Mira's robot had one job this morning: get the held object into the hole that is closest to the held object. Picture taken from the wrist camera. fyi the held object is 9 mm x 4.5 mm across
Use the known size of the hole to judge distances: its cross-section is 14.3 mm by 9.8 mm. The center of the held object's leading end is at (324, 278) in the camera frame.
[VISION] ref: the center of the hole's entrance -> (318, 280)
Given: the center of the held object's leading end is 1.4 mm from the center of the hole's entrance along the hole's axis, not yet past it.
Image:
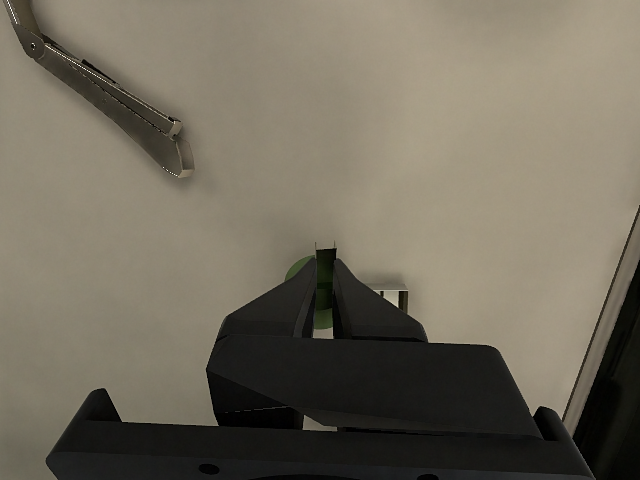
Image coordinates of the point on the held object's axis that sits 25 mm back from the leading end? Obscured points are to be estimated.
(325, 245)
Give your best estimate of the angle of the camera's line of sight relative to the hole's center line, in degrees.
35.0 deg
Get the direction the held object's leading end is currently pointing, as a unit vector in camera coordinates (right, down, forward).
[-0.01, 0.67, 0.74]
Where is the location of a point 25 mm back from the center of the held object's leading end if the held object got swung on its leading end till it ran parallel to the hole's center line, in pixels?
(322, 245)
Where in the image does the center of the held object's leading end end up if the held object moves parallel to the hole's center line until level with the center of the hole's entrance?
(325, 280)
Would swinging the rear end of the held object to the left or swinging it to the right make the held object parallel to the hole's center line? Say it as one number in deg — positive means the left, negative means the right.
3.7
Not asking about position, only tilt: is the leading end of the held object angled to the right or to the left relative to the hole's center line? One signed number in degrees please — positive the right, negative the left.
-3.7
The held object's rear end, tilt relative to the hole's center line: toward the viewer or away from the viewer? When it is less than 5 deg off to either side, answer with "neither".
neither
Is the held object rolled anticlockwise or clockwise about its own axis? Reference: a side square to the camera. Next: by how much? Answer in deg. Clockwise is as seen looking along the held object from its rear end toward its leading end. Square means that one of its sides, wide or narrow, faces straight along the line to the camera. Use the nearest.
Anticlockwise, 8.6 deg
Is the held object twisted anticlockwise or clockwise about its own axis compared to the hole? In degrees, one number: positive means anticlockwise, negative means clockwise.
8.6
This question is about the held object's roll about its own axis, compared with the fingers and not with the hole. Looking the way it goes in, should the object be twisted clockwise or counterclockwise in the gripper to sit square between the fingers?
It should be twisted clockwise in the gripper.
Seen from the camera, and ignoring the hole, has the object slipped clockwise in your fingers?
No
